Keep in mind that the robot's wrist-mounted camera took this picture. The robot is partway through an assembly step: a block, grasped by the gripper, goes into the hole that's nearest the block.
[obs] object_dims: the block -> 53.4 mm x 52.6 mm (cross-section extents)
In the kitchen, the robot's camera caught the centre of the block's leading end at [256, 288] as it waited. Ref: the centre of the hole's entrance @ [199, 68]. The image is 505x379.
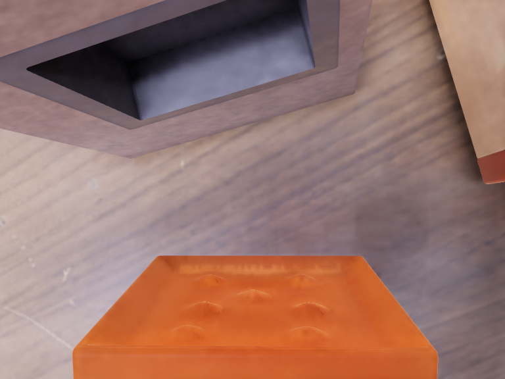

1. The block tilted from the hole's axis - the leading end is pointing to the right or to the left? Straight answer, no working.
Right
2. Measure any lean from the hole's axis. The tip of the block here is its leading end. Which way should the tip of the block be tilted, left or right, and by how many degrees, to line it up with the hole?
Left, 13 degrees
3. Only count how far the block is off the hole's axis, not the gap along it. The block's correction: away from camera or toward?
Away from the camera.
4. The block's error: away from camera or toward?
Toward the camera.
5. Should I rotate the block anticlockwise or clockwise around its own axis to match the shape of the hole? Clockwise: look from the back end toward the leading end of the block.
Anticlockwise
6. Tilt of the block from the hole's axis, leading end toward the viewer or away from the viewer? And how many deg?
Toward, 12°
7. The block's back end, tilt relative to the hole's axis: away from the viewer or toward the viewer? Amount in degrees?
Away, 12°
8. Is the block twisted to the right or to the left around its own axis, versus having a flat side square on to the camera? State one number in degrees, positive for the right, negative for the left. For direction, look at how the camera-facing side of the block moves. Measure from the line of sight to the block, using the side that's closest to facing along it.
-1
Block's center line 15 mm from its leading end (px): [257, 359]
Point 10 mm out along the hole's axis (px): [208, 108]
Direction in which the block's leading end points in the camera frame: [-0.01, -0.99, -0.12]
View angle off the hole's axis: 70°
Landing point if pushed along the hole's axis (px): [196, 45]
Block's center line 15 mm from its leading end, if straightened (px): [275, 363]
